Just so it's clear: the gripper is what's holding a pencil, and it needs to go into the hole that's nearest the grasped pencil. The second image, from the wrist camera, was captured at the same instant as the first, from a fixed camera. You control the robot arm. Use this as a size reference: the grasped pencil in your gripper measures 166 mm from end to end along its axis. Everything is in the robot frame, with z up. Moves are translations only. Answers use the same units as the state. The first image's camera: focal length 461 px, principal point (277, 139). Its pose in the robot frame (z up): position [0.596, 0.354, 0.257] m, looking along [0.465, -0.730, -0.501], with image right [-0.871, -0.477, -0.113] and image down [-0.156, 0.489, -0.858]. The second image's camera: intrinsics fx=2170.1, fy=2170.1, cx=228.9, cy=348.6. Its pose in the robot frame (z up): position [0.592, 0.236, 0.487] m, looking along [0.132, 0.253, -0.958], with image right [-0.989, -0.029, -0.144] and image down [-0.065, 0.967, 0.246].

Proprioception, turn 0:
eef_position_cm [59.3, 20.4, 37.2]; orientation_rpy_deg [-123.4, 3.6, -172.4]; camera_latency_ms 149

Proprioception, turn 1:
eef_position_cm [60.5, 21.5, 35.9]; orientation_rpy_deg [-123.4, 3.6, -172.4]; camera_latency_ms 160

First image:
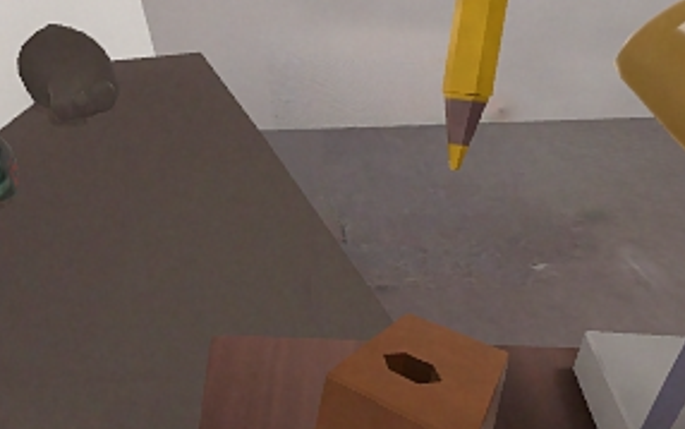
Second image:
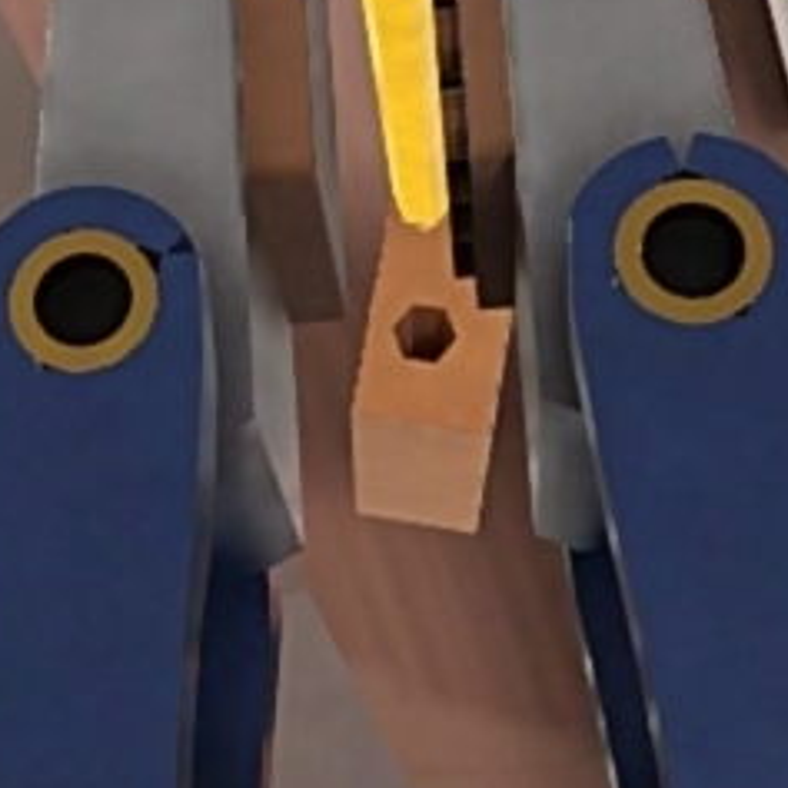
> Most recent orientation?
[-123.4, 3.6, -172.4]

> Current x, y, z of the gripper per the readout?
[60.5, 21.5, 35.9]

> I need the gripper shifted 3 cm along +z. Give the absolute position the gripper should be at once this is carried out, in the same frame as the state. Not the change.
[60.5, 21.5, 38.9]
